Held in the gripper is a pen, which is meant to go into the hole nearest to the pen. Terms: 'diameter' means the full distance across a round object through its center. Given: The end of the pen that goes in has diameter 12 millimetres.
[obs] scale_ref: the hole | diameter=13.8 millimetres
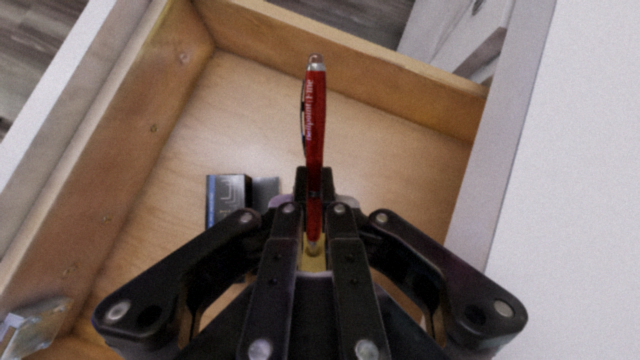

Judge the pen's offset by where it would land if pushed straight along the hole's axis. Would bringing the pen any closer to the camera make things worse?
Yes
